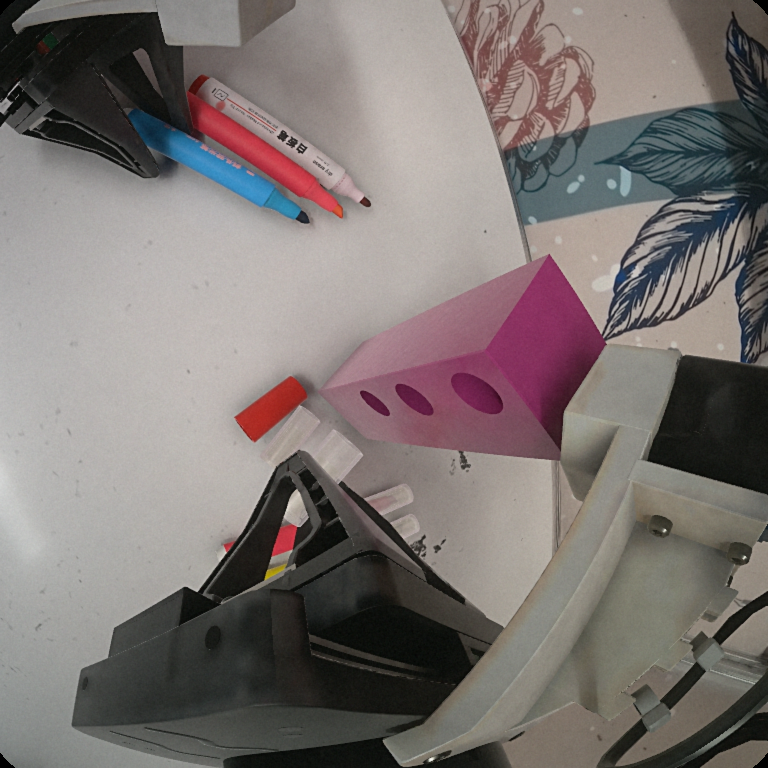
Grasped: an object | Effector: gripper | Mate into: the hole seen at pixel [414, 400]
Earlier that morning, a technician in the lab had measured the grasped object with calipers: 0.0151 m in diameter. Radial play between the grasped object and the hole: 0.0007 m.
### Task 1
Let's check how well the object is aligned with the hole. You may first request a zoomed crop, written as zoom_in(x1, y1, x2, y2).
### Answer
zoom_in(230, 360, 470, 600)
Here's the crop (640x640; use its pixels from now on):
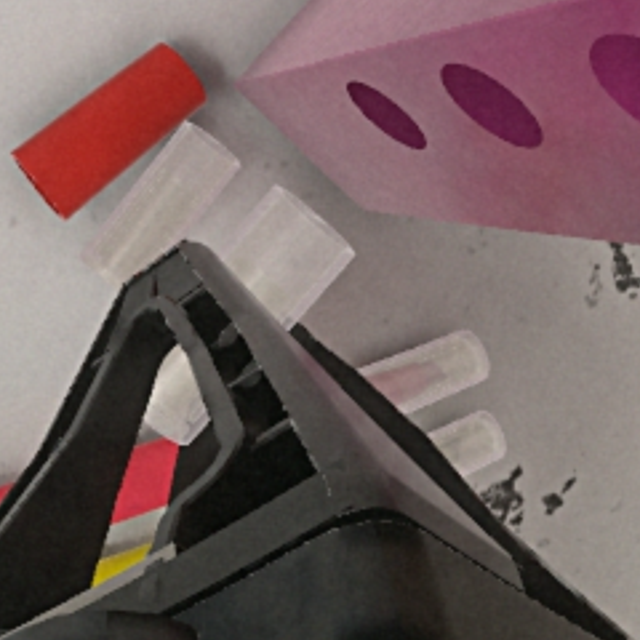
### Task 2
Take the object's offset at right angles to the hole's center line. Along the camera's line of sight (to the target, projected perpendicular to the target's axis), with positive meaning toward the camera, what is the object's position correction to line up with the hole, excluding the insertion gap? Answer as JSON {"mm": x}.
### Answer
{"mm": 17.4}
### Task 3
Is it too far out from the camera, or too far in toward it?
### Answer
Too far out from the camera, 17.4 mm.
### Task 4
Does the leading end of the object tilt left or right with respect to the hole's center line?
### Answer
right
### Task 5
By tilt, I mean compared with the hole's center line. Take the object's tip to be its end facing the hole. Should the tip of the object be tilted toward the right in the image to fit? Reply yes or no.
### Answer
no
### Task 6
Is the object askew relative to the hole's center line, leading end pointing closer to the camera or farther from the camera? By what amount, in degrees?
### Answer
closer, 4°
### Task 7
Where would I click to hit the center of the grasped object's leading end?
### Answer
[315, 219]
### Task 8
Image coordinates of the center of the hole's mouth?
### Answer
[490, 106]
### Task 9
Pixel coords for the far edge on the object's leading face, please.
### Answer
[313, 224]
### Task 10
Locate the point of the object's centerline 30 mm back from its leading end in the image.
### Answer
[175, 378]
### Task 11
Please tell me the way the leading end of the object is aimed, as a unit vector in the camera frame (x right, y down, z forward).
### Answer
[0.64, -0.72, 0.28]
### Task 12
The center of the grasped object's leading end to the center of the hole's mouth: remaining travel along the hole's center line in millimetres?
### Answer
23.3 mm
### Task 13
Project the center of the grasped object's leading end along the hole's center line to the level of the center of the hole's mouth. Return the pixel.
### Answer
[414, 100]
